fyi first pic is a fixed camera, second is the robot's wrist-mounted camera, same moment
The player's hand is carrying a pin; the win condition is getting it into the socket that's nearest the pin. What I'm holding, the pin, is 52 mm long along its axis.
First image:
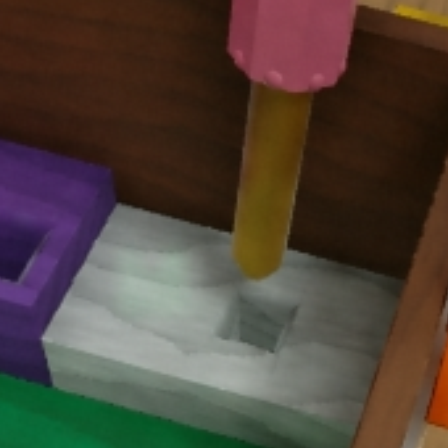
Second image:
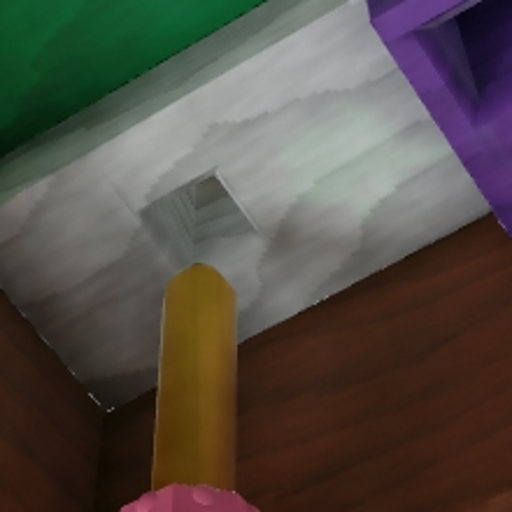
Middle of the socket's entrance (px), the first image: (256, 317)
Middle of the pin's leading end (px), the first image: (255, 272)
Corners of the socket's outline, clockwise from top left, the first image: (235, 286), (296, 302), (277, 350), (214, 333)
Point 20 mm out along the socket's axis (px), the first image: (257, 203)
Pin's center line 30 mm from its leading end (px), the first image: (288, 51)
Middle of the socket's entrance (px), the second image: (203, 226)
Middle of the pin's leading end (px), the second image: (200, 275)
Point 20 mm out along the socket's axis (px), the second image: (198, 353)
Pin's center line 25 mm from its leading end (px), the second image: (193, 491)
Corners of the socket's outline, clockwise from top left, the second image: (140, 214), (216, 172), (265, 238), (190, 278)
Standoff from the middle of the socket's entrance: 8.9 mm
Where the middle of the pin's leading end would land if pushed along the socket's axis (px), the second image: (202, 223)
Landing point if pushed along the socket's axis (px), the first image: (254, 319)
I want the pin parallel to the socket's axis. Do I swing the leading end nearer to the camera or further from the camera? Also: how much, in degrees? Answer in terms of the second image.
Further, 7.3°
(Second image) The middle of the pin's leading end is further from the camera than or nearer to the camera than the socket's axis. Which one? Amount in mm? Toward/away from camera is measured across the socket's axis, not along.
Nearer, 0.3 mm
